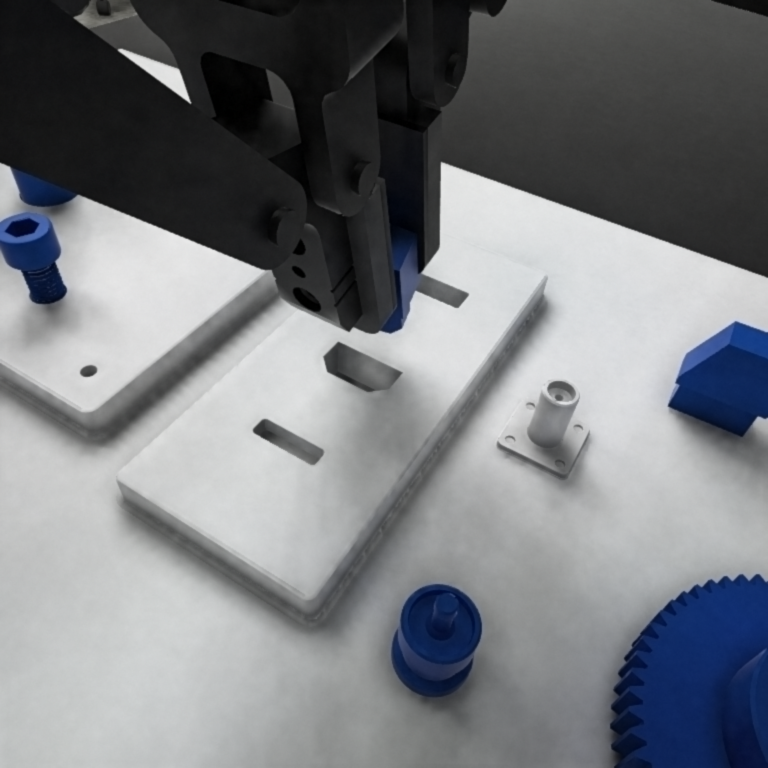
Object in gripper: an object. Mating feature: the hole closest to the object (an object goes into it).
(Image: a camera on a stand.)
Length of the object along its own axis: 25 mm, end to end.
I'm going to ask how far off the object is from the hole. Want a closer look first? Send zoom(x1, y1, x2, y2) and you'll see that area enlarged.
zoom(330, 250, 500, 420)
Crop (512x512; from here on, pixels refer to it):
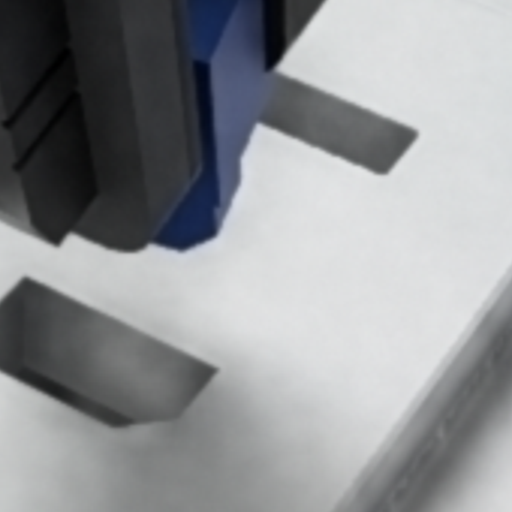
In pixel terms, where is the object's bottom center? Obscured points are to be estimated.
x=125, y=192
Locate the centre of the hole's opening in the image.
x=86, y=357
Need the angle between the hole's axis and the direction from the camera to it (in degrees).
44°
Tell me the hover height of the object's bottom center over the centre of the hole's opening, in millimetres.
11 mm
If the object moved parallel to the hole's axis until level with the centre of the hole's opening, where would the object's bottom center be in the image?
x=119, y=291
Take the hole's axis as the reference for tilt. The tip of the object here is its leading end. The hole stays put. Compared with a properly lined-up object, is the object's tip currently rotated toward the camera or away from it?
The tip is rotated 11° away from the camera.
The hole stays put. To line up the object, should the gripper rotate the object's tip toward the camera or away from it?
Rotate the tip 11° toward the camera.
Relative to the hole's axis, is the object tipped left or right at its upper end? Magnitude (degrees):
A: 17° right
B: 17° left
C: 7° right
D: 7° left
D
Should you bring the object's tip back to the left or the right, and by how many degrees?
The left, 7°
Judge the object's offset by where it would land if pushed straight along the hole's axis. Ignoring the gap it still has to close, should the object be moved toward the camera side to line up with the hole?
Yes
